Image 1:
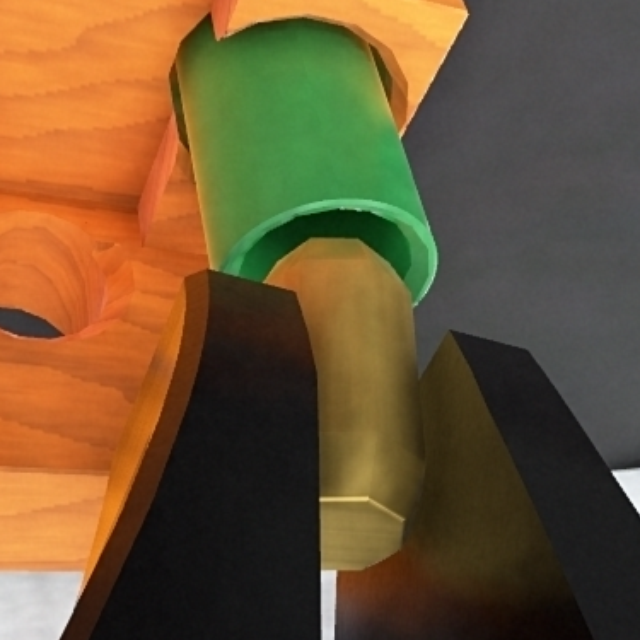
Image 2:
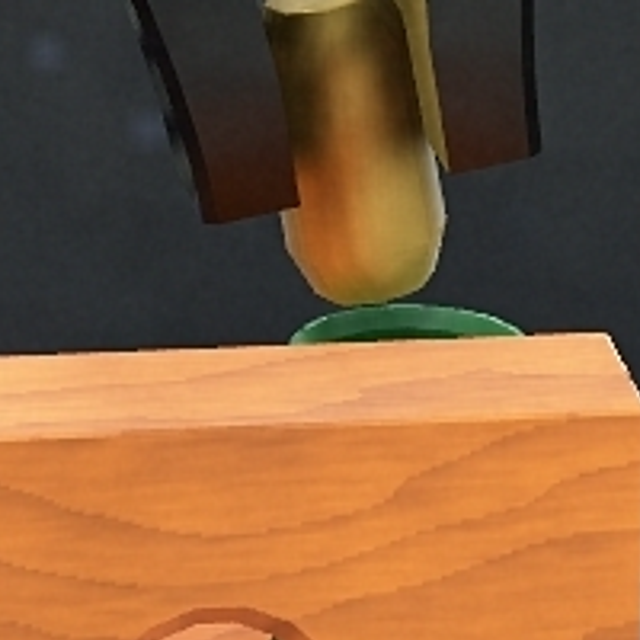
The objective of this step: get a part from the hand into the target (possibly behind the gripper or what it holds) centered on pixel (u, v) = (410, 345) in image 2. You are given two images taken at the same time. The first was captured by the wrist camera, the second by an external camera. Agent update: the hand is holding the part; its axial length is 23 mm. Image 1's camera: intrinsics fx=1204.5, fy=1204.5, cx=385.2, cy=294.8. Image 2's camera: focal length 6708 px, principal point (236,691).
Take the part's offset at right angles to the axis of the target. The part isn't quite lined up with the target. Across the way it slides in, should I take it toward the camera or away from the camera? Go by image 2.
toward
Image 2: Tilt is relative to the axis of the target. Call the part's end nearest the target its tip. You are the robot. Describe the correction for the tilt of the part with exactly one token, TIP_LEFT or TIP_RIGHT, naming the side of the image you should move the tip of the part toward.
TIP_LEFT
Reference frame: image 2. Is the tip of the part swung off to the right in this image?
Yes.
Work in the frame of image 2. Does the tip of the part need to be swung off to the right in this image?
No.
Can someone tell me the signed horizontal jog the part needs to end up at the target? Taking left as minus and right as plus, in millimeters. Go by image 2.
+3 mm
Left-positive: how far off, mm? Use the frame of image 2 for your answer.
3 mm
